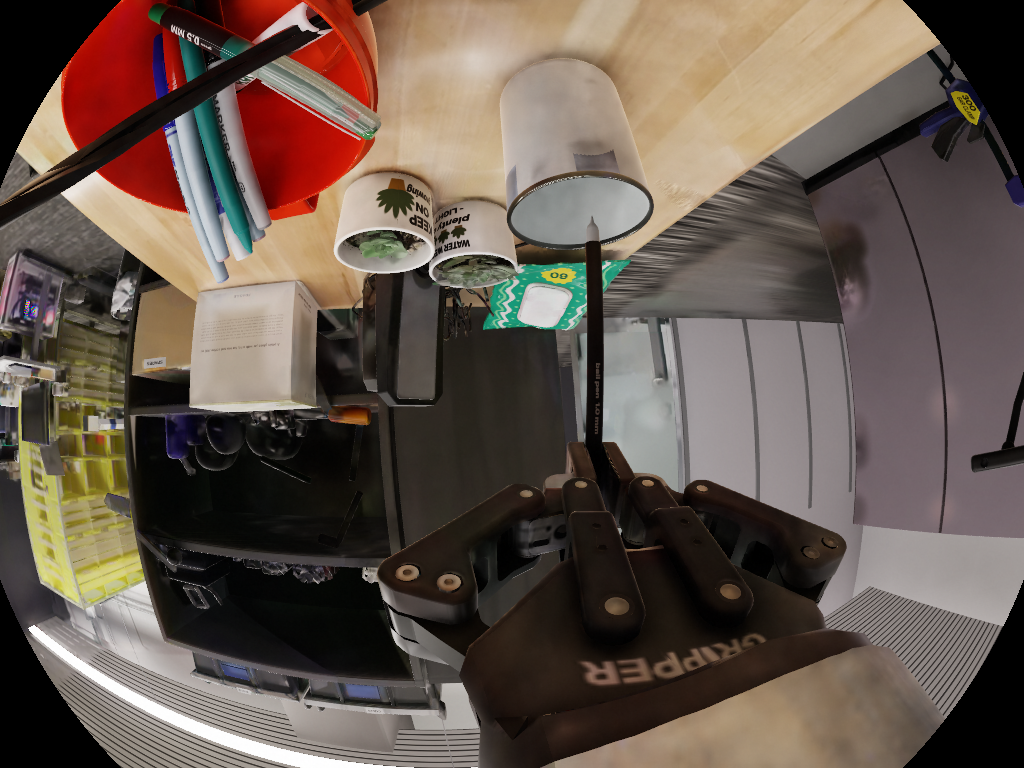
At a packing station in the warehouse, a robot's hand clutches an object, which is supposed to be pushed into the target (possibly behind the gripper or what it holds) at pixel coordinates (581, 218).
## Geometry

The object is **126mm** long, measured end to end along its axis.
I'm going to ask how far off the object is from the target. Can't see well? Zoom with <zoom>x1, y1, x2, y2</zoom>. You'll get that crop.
<zoom>440, 20, 770, 350</zoom>
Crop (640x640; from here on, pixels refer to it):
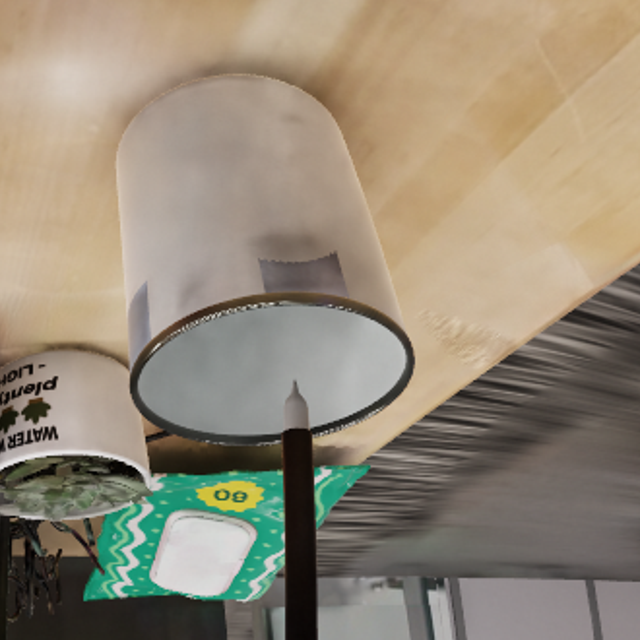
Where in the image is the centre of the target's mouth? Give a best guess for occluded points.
(274, 385)
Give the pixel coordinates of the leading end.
(294, 380)
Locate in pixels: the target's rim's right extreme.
(409, 369)
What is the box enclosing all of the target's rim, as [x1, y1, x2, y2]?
[137, 305, 407, 444]
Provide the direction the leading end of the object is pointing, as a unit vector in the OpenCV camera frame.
[0.02, -1.00, 0.05]
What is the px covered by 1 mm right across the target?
3.9
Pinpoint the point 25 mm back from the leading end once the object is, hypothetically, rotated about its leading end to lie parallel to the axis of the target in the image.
(309, 470)
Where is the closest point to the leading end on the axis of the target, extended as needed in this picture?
(276, 397)
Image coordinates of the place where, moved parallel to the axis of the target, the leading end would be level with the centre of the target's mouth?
(292, 368)
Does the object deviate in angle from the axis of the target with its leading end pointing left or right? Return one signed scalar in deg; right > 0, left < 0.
6
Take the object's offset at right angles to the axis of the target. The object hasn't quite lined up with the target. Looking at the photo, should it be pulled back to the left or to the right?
It should be pulled back to the left.
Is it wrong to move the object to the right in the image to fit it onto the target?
Yes
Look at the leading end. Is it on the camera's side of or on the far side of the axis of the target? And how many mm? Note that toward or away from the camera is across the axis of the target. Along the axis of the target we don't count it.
7 mm to the camera's side
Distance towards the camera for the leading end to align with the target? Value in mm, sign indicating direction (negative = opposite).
-7
